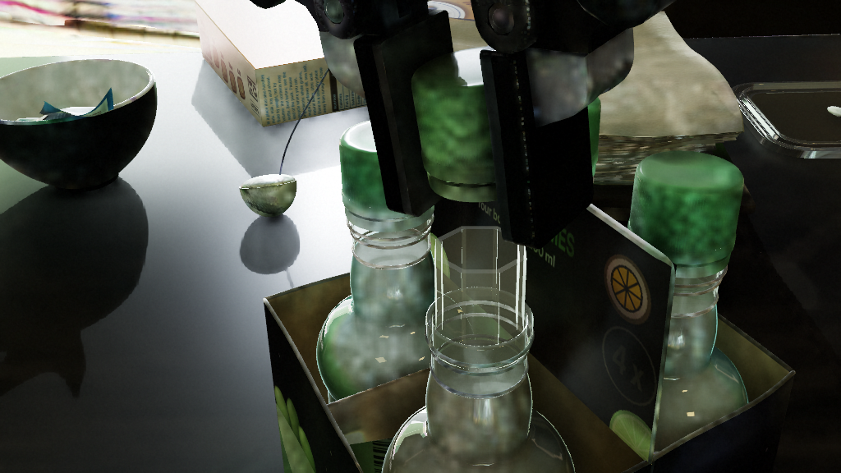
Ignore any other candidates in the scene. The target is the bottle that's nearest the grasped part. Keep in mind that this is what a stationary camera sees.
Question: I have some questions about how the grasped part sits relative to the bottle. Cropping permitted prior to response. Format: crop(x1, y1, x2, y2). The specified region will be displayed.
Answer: crop(320, 0, 610, 290)
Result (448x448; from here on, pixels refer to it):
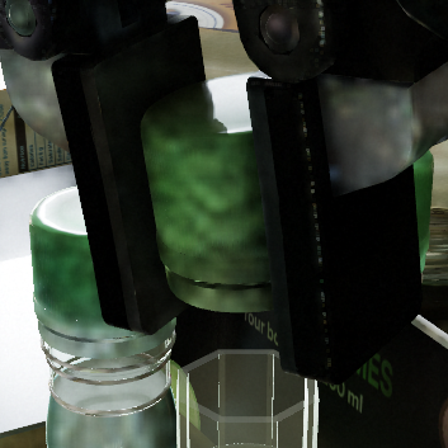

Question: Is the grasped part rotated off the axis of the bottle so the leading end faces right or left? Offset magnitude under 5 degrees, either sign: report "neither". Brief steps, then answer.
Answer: Leading end at (262, 268)
20 mm back along its center line: (242, 123)
If it were straight, that would be at (264, 122)
The difference has a component of 22.3 px left
At about 8.14 px/mm, that's 22.3 / 8.14 = 2.7 mm
Its top leans asin(2.7 / 20) = 8° that way, so its leading end points right
=> right

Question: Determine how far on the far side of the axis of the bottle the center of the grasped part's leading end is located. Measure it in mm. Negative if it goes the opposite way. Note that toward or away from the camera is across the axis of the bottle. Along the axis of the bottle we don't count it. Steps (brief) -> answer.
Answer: Leading end at (262, 268), bottle at (246, 384)
Gap along the axis ≈ 18.1 mm
Pushed straight on, it lands at (260, 386)
Its miss has a component of 2.1 px closer to the camera
Scale that way ≈ 3.77 px/mm
Offset = 2.1 / 3.77 = 0.6 mm
=> -0.6

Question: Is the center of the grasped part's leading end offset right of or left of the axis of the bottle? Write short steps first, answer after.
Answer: Leading end at (262, 268), bottle at (246, 384)
Gap along the axis ≈ 18.1 mm
Pushed straight on, it lands at (260, 386)
Its miss has a component of 13.4 px right
Scale that way ≈ 7.28 px/mm
Offset = 13.4 / 7.28 = 1.8 mm
=> right
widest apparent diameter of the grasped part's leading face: 191 px
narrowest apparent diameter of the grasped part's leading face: 82 px
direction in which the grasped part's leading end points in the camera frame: [0.16, 0.86, 0.48]
